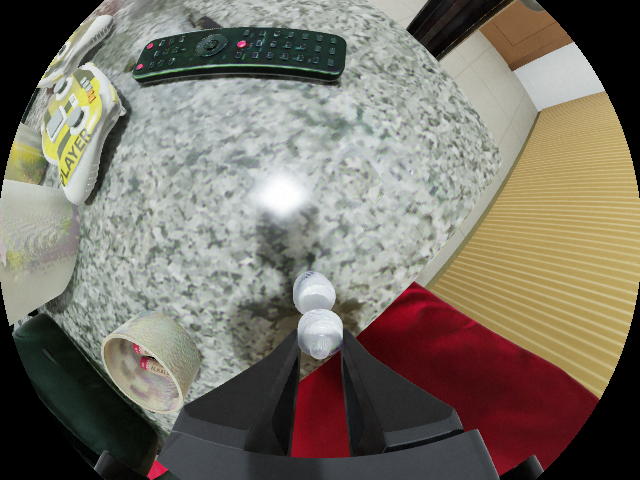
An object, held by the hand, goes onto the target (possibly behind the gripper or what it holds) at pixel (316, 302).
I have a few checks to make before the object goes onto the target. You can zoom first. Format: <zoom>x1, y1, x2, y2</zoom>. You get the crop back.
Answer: <zoom>240, 280, 360, 400</zoom>
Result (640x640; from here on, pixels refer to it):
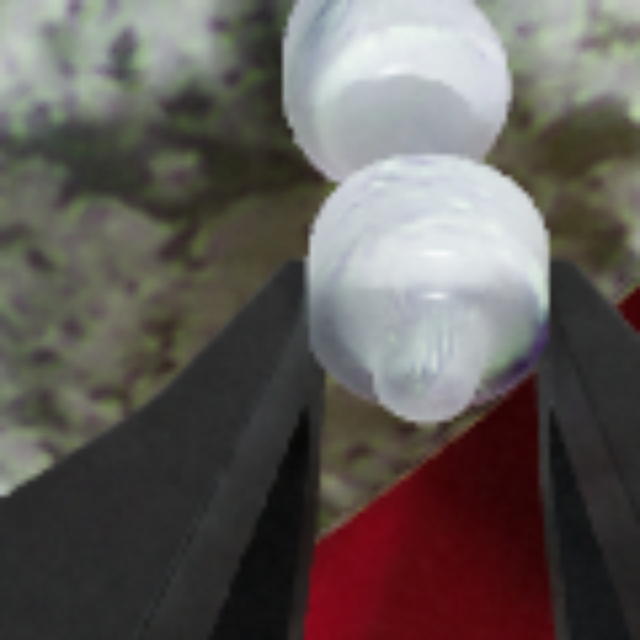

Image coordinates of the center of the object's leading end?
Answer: [429, 244]

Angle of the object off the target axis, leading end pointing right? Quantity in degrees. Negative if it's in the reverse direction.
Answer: 12

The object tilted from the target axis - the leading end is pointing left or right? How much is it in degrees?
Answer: 12 degrees right

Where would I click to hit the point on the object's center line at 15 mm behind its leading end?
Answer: [426, 348]

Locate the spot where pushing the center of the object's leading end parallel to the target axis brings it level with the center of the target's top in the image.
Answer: [389, 121]

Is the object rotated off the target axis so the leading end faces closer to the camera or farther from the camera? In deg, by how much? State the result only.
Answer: 7 degrees closer

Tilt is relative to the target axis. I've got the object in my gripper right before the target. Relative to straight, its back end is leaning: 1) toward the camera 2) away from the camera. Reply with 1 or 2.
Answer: 2

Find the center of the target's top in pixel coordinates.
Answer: [407, 117]

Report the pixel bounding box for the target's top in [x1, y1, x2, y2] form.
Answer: [339, 53, 475, 179]

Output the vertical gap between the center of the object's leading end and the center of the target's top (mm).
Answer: 32.4

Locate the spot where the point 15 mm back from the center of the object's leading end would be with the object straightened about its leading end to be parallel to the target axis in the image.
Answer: [455, 323]

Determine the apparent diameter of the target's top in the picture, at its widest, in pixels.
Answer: 138

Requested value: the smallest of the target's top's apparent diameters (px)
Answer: 125

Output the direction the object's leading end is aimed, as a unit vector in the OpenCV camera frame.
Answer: [0.02, -0.28, 0.96]
